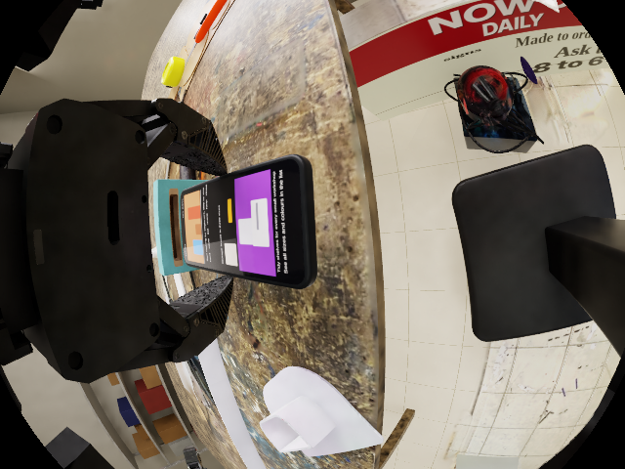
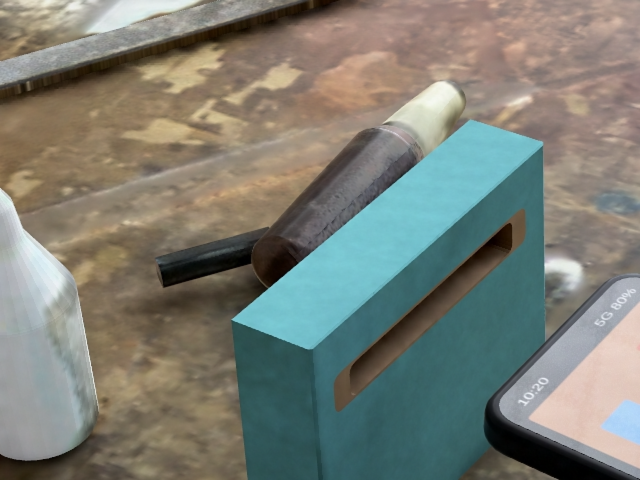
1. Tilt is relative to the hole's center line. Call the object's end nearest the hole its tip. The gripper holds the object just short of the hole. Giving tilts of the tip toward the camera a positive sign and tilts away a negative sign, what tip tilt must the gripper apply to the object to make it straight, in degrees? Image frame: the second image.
-4.0°

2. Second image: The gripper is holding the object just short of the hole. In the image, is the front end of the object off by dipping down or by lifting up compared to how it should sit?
up

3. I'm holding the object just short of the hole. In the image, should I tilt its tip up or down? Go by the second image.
Down
